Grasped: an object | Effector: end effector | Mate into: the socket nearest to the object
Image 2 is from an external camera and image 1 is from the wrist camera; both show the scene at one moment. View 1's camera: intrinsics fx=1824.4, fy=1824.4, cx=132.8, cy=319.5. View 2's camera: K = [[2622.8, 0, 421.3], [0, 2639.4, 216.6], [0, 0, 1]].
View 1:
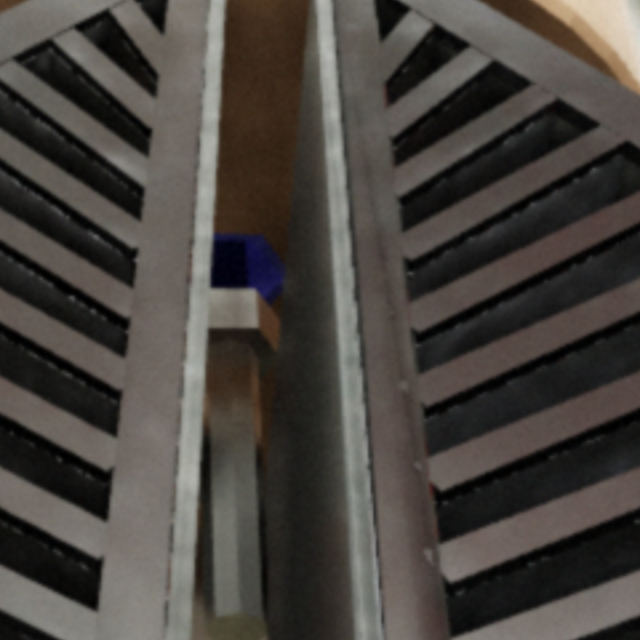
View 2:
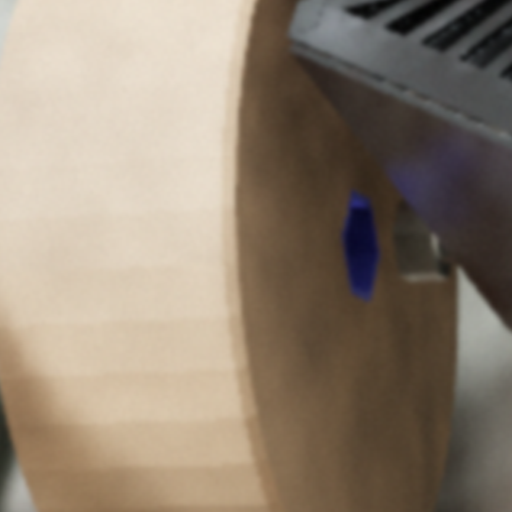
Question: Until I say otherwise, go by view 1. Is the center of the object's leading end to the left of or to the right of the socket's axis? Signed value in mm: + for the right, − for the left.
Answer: 0.2
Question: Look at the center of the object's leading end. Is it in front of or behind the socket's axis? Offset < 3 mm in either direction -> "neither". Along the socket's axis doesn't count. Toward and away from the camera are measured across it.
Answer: neither
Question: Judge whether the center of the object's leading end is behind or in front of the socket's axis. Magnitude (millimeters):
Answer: 0.0 mm
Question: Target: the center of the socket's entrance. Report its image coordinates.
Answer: (220, 278)
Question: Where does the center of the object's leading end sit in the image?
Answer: (226, 319)
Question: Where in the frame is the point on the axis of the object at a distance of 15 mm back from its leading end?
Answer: (236, 588)
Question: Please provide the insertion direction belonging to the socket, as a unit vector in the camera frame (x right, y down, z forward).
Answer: [0.01, -0.75, 0.66]
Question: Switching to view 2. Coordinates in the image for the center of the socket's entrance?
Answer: (361, 245)
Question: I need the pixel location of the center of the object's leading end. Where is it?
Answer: (404, 240)
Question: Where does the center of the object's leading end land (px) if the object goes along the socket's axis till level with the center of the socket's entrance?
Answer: (361, 242)
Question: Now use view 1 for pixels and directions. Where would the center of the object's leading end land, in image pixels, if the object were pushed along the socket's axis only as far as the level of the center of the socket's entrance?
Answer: (224, 277)
